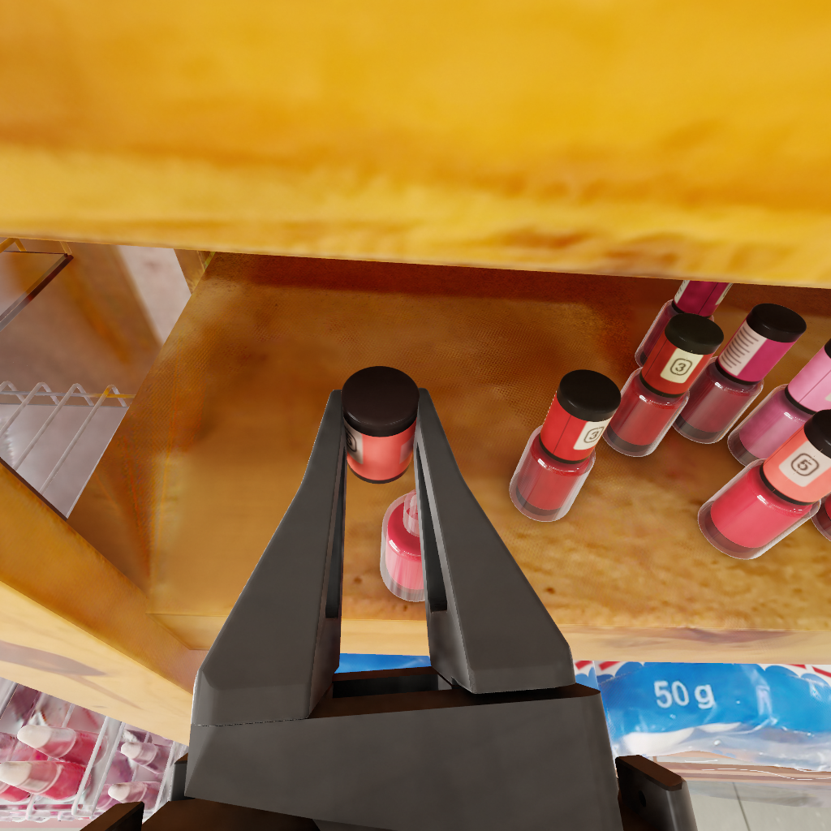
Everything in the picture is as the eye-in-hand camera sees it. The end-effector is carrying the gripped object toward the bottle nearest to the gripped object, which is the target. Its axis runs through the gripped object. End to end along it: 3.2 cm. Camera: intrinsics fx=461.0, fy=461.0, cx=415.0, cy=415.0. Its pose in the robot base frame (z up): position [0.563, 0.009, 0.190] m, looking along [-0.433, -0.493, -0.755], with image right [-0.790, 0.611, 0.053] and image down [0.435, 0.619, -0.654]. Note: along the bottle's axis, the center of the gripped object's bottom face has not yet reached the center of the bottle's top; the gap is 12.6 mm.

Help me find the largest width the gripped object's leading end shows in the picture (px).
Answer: 65
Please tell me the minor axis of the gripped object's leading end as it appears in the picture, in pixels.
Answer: 55
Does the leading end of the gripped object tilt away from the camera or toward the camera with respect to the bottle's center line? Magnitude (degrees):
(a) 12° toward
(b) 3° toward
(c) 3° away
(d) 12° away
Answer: c
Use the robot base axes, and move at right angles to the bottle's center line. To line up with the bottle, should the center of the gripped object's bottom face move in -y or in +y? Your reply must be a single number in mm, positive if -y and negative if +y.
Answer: -17.8
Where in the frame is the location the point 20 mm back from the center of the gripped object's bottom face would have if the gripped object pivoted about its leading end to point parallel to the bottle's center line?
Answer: [378, 415]
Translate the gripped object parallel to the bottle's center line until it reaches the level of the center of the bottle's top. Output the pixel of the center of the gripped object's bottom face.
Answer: [379, 476]
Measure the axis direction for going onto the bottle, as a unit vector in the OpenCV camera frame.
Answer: [-0.05, 0.65, 0.75]
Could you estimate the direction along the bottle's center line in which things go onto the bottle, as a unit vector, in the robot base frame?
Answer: [0.00, 0.00, -1.00]
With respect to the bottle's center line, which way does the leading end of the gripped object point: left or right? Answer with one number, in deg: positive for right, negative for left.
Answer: -1
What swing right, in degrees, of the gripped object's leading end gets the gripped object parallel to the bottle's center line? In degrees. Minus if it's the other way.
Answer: +1
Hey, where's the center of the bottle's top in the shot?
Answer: [423, 504]
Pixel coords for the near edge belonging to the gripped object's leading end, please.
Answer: [376, 484]
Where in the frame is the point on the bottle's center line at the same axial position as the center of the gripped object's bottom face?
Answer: [426, 483]
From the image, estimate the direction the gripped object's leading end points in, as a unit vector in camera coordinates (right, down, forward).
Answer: [-0.08, 0.61, 0.79]
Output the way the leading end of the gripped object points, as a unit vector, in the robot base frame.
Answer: [-0.02, -0.06, -1.00]
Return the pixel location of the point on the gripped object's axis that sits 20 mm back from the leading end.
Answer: [380, 418]
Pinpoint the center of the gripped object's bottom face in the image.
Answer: [379, 455]
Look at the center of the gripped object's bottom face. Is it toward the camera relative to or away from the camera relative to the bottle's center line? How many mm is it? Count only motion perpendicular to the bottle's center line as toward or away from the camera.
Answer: 10.2 mm away
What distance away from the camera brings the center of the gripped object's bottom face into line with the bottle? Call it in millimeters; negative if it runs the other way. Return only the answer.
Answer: -10.2
